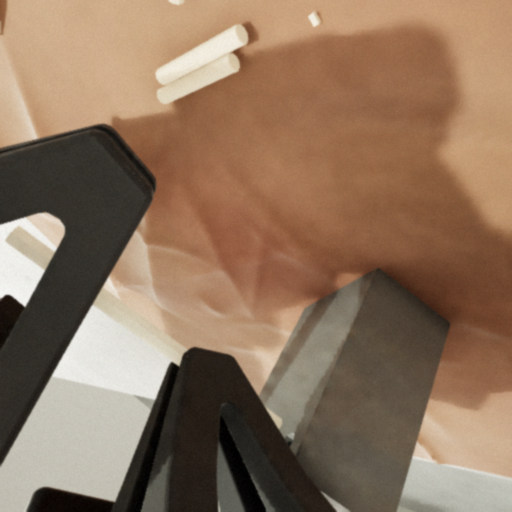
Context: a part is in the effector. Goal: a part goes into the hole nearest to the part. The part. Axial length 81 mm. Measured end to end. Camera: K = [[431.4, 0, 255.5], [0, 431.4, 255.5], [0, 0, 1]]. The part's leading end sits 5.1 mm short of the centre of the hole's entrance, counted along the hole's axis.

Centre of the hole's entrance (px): (286, 442)
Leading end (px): (276, 425)
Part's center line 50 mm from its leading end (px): (127, 317)
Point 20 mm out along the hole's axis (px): (227, 401)
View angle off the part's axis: 58 deg
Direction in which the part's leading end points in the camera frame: [0.72, 0.63, 0.29]
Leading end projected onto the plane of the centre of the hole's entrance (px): (291, 436)
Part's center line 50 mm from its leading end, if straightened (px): (124, 318)

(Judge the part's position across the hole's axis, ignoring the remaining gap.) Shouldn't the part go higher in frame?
No

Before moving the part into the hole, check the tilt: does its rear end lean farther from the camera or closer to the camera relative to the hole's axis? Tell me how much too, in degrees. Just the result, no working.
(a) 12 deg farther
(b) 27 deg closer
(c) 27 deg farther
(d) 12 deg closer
d
